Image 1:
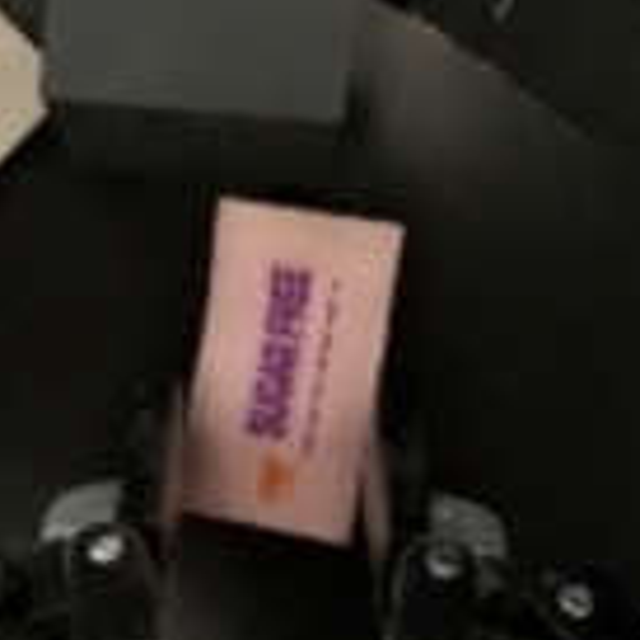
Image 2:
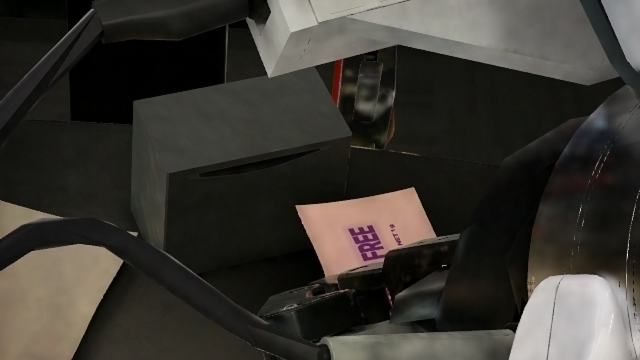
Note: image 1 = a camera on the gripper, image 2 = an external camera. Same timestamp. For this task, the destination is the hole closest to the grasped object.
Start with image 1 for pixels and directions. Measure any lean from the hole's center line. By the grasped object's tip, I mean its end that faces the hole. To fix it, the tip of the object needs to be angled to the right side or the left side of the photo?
It needs to be angled to the left side.
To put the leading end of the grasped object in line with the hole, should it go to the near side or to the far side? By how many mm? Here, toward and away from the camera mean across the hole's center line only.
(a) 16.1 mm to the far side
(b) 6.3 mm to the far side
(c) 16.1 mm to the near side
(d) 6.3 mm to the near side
d
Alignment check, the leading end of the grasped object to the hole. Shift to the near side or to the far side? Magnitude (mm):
6.3 mm to the near side
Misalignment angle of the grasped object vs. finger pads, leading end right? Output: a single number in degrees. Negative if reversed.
7
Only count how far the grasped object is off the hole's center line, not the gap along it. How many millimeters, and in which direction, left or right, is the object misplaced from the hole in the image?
24.4 mm, right
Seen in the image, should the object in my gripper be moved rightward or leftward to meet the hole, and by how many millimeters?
Leftward, 24.4 mm
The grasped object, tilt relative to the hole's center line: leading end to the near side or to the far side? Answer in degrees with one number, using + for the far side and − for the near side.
-1
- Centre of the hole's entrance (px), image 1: (189, 118)
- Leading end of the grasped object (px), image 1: (311, 211)
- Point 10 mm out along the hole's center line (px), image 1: (185, 172)
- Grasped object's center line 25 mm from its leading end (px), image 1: (291, 340)
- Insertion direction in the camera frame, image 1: [0.09, -1.00, 0.00]
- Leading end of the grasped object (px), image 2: (354, 197)
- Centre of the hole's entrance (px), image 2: (259, 165)
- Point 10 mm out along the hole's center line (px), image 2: (271, 189)
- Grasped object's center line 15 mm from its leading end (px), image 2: (370, 235)
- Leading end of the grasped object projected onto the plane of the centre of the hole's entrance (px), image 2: (337, 165)
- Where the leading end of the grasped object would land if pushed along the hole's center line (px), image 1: (317, 140)
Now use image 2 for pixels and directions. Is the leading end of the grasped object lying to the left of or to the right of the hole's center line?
Right
